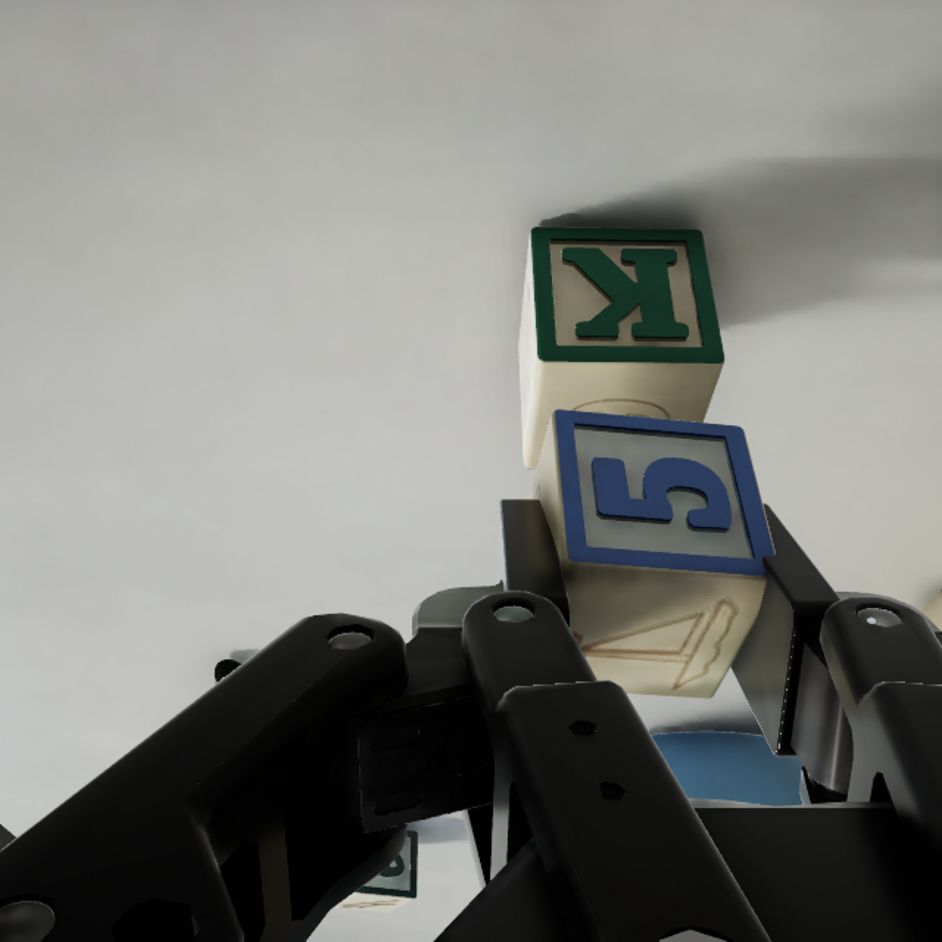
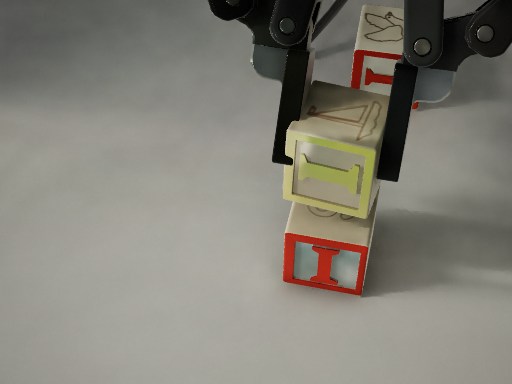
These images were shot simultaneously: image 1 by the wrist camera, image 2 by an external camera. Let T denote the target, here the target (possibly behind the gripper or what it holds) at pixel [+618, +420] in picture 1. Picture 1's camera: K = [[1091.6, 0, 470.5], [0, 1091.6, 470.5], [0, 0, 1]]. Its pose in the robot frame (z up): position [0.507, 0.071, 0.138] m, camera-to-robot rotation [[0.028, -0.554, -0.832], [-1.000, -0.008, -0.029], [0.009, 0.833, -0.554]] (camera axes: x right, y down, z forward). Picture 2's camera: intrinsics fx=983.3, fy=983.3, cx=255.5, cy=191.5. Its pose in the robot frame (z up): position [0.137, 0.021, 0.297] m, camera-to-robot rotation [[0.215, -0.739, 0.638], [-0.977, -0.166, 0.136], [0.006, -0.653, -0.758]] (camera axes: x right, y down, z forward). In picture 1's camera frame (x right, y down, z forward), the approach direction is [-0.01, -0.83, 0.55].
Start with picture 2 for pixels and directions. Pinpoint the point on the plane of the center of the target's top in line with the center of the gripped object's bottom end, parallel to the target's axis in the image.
(333,205)

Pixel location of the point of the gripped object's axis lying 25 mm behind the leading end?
(342,123)

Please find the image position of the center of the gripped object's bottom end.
(335,182)

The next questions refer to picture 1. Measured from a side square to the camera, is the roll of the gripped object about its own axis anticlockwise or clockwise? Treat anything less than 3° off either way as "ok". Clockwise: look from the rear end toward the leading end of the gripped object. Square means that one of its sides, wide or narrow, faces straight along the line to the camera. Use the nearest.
Clockwise

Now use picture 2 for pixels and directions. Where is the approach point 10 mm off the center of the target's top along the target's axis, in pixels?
(335,188)

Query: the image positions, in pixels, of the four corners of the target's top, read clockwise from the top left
(300,168), (381,181), (369,247), (283,232)

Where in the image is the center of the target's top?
(333,206)

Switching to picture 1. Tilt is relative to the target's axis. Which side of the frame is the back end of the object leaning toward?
Right

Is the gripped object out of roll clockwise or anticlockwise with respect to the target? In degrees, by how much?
Clockwise, 6.4°

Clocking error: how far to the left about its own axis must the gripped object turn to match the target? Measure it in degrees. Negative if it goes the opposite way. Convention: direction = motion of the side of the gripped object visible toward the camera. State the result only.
6.4

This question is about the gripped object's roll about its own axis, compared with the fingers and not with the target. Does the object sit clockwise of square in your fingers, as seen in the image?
Yes

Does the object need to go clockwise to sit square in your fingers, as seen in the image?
No

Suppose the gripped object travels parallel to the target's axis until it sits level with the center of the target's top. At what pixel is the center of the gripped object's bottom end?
(617,419)

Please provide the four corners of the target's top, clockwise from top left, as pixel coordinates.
(536,360), (727,362), (689,472), (522,471)

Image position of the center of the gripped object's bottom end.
(624,484)

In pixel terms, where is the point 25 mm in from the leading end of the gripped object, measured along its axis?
(642,612)

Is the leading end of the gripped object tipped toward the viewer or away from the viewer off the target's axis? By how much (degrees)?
Away, 8.9°

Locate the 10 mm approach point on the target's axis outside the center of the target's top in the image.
(623,470)

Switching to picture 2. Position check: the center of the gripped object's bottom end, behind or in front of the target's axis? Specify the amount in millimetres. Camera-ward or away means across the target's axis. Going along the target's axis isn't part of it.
Behind, 0.3 mm
